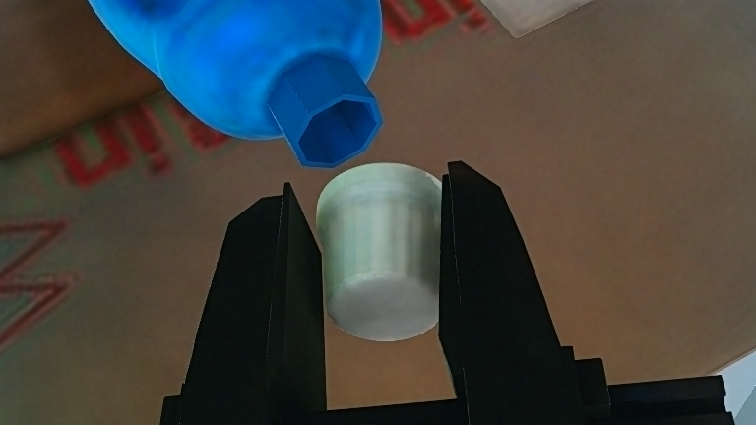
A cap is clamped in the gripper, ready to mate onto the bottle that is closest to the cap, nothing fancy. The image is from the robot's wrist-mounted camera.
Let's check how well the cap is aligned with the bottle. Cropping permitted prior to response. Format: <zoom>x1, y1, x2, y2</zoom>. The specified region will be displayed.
<zoom>190, 0, 530, 340</zoom>
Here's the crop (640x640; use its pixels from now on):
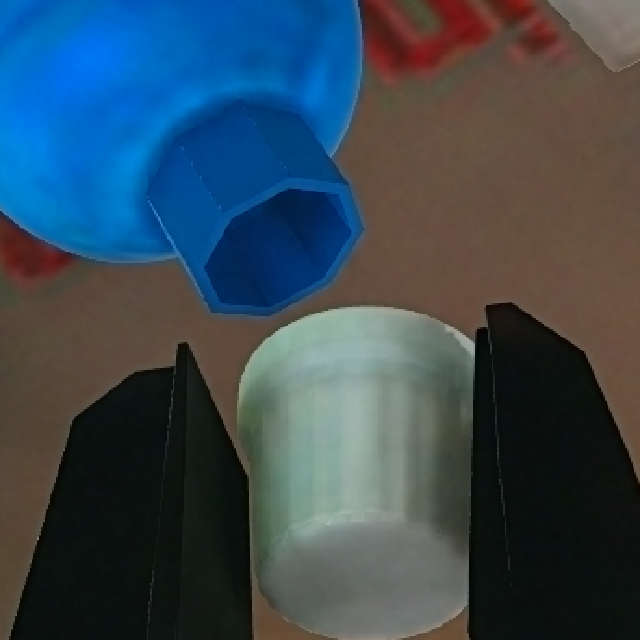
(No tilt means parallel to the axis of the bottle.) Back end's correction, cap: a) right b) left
a
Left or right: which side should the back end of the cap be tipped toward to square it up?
Right
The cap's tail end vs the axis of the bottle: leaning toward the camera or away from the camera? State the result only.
Toward
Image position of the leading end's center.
(368, 390)
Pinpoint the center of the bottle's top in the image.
(279, 249)
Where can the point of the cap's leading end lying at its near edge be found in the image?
(327, 304)
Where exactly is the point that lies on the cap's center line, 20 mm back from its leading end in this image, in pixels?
(368, 551)
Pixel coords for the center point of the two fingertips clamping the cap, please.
(355, 429)
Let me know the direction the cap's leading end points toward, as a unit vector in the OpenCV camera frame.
[0.01, -0.75, 0.66]
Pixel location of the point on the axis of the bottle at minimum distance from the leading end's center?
(369, 389)
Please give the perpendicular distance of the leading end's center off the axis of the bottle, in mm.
0.2 mm
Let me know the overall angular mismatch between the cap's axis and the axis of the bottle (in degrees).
27 degrees
